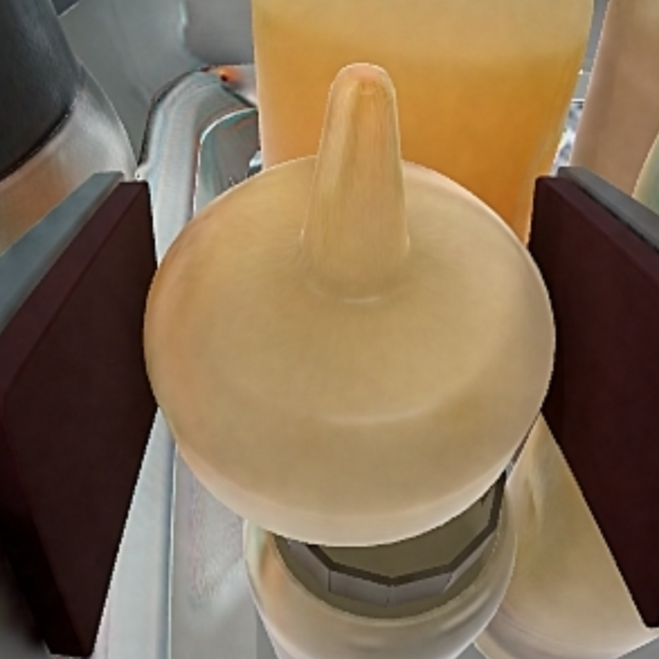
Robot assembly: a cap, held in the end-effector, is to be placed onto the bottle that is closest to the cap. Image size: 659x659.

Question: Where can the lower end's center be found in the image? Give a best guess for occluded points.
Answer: (346, 370)

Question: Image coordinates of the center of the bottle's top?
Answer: (391, 474)

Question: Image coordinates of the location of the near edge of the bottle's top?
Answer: (381, 584)

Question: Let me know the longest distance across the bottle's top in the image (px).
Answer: 230 px

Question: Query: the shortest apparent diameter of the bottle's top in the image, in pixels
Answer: 205 px

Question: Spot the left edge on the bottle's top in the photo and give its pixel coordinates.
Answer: (276, 462)

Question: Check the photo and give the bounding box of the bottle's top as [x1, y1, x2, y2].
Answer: [275, 378, 505, 584]

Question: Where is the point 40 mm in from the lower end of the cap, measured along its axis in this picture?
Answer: (363, 86)

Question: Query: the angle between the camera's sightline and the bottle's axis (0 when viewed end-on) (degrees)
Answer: 25 degrees

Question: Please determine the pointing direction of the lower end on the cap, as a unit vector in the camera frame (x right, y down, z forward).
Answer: [0.01, 0.60, 0.80]

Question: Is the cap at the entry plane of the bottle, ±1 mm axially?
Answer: no

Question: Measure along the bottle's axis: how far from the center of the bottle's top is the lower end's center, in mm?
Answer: 32 mm

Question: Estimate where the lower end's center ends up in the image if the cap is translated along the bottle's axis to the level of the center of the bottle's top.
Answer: (343, 484)

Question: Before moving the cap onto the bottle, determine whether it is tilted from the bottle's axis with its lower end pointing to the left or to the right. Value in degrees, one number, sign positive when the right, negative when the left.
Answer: -1

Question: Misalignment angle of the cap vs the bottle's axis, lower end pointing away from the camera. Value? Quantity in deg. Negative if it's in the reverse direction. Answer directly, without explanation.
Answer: 4

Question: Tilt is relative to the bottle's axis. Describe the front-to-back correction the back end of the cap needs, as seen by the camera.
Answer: Leaning away from the camera

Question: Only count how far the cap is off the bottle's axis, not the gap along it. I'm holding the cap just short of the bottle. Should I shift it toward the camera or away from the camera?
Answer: I should shift it away from the camera.

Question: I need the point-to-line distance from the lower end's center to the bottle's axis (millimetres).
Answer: 8 mm

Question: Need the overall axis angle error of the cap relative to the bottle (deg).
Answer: 5 degrees
